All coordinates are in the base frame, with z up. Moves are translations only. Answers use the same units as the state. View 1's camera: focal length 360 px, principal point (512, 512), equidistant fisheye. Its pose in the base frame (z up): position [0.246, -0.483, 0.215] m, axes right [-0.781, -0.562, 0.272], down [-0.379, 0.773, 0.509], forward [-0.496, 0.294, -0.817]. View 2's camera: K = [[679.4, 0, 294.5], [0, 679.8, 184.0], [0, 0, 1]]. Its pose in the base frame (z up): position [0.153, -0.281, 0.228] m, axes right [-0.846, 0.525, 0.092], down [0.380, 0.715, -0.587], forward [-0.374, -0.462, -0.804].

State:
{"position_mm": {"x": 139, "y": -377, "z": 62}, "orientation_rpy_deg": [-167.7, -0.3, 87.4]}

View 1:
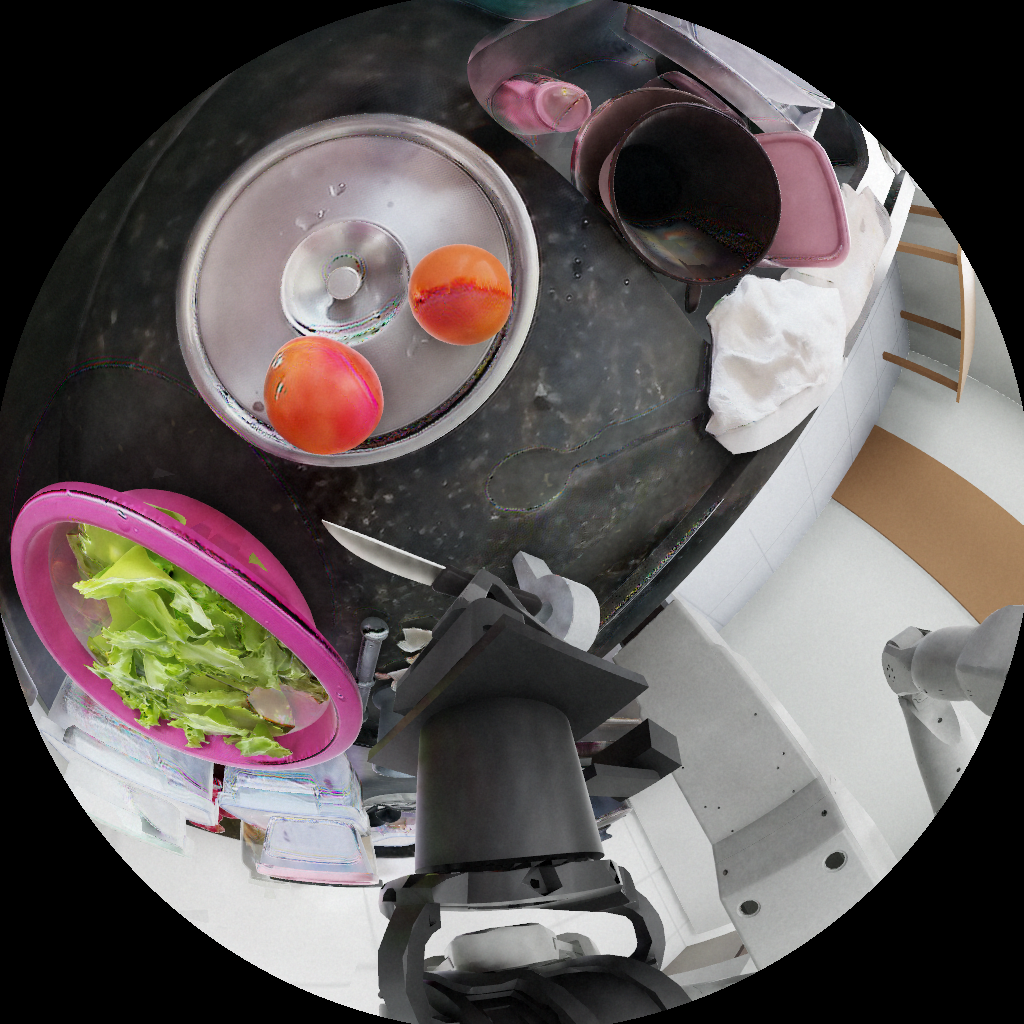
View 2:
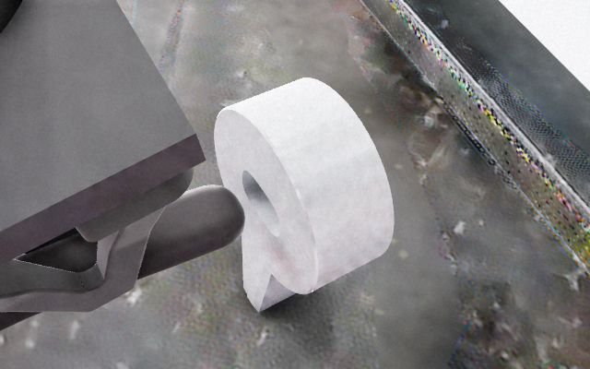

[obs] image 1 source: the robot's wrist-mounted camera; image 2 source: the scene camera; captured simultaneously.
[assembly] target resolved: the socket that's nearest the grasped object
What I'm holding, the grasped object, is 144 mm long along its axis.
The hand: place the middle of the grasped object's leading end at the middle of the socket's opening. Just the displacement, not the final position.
{"x": -5, "y": 3, "z": 1}
